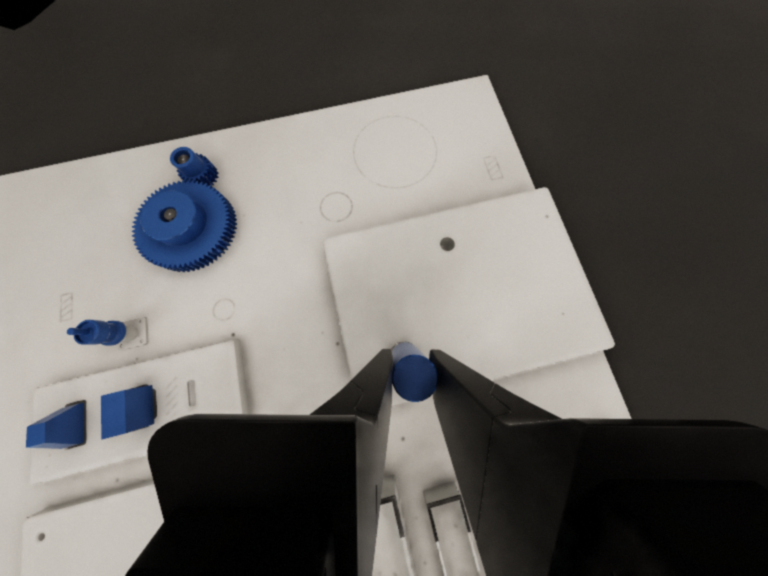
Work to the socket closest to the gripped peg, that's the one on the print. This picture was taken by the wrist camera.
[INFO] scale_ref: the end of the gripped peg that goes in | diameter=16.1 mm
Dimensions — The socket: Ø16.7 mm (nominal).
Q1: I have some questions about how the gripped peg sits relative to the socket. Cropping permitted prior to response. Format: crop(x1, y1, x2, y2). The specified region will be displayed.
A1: crop(350, 310, 450, 410)
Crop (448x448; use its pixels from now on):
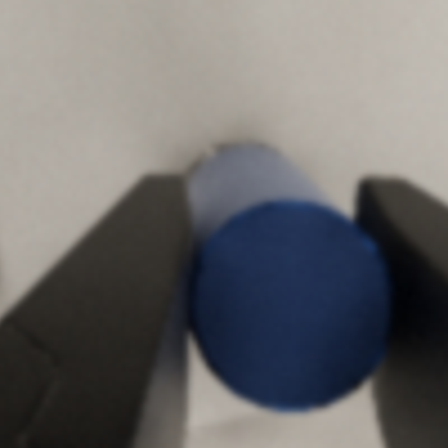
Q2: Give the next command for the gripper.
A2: Swing the gripped peg's back end 5° toward the top of the picture, pivoting on its leading end. Then slide it straight in.
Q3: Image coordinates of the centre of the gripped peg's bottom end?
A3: (248, 211)
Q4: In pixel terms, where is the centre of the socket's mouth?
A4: (243, 208)
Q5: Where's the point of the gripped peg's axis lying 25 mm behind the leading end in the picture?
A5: (265, 247)
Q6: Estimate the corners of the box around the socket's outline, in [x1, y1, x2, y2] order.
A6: [177, 140, 310, 277]
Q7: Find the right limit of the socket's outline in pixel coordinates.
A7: (310, 208)
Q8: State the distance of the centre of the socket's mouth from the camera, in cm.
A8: 15.2 cm
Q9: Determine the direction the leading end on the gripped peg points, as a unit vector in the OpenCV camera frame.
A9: [0.02, 0.12, 0.99]
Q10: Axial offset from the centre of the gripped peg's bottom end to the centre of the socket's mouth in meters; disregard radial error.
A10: Hard to tell from nearly end-on: about 0.0000 to 0.0140 m. A look from the side would help.
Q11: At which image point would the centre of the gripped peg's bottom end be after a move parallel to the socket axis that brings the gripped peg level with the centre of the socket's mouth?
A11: (243, 209)
